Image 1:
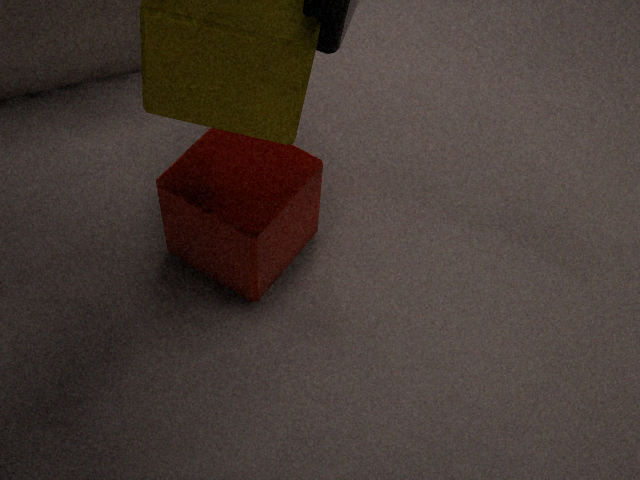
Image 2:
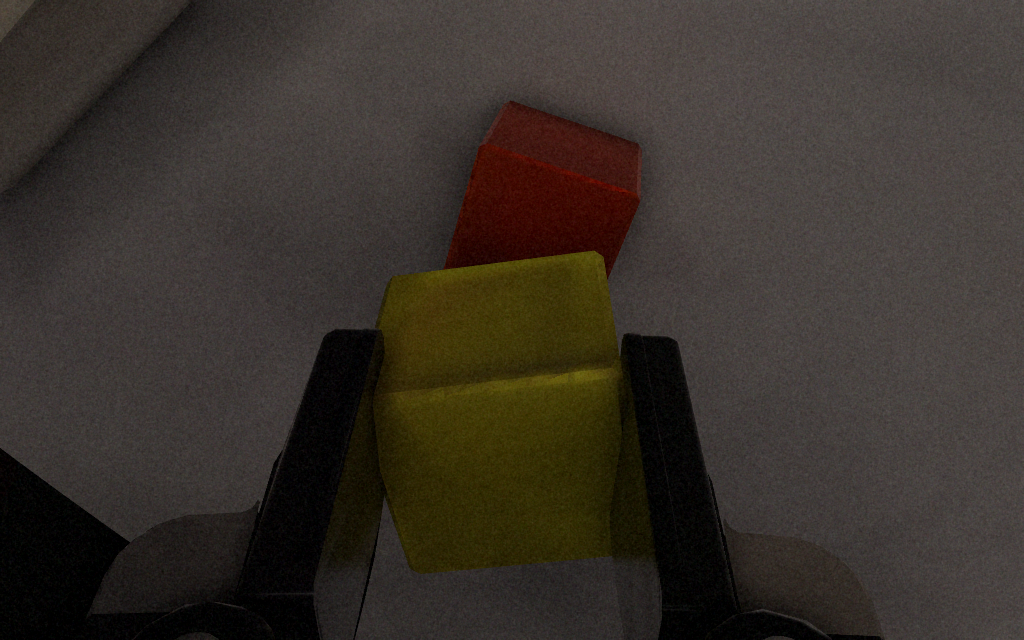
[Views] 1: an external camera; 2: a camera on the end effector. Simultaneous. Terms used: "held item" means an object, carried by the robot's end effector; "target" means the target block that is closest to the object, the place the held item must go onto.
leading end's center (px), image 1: (233, 74)
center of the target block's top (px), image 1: (240, 170)
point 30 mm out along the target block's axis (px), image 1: (236, 75)
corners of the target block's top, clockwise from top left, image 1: (151, 180), (227, 107), (326, 159), (254, 240)
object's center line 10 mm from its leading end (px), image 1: (237, 40)
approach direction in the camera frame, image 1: [-0.05, 0.59, 0.81]
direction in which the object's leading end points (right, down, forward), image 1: [-0.16, 0.50, 0.85]
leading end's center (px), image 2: (509, 348)
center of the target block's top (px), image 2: (535, 242)
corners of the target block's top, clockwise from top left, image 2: (478, 141), (643, 196), (587, 334), (438, 284)
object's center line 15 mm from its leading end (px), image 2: (508, 414)
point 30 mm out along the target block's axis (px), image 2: (511, 328)
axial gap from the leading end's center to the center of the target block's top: 3.2 cm
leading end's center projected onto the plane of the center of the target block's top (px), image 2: (536, 254)
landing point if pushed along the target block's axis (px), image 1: (237, 176)

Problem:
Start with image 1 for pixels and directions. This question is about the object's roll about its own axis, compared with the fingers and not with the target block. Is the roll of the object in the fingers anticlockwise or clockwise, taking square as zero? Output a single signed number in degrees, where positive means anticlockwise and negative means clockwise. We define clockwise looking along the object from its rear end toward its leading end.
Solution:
11

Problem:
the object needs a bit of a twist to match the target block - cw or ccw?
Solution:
cw

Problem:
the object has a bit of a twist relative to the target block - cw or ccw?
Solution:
ccw

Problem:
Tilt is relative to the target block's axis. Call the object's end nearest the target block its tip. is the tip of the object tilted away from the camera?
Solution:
yes

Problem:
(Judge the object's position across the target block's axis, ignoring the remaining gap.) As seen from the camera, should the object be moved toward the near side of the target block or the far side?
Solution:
far

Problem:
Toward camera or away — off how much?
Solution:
2 mm toward the camera.

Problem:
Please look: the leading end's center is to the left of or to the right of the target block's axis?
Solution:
left

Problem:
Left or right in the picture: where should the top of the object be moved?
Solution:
Left

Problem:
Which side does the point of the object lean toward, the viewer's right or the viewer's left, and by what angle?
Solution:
The viewer's left, 6°

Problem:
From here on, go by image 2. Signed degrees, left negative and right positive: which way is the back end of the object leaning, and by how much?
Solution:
+8°

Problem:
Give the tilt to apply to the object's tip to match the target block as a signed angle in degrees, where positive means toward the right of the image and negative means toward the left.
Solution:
+8°

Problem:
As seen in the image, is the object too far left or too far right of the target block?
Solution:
Too far right

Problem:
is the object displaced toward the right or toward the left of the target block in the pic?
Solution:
toward the right

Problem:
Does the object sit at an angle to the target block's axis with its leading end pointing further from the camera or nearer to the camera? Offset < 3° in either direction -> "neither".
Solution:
neither

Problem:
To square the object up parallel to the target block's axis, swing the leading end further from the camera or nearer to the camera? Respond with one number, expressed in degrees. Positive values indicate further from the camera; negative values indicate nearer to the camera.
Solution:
1
